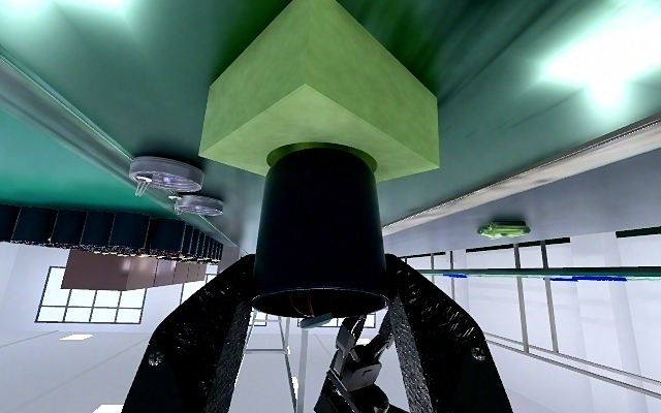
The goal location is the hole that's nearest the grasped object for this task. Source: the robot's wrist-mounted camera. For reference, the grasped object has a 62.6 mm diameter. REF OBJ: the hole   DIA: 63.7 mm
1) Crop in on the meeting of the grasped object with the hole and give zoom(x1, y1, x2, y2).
zoom(100, 100, 410, 410)
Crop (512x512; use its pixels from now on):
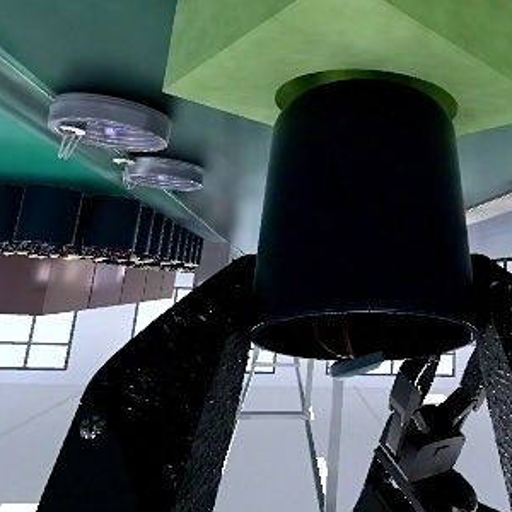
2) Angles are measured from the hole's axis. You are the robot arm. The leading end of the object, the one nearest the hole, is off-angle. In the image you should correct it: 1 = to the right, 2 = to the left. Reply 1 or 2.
1
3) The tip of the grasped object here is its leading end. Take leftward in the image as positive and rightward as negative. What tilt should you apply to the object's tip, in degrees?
-3°
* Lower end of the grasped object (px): (364, 137)
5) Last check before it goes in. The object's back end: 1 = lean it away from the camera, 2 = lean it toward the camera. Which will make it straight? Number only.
1
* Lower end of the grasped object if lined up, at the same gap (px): (365, 137)
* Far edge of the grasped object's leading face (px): (363, 182)
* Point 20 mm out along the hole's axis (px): (363, 164)
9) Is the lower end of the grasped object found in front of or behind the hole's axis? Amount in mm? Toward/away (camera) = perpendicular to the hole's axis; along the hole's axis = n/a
Behind, 0.6 mm
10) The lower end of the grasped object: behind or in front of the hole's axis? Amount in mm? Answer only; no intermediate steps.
Behind, 0.6 mm
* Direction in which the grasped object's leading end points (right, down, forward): [-0.02, -0.86, 0.52]
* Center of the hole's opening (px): (366, 109)
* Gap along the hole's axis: 10.2 mm
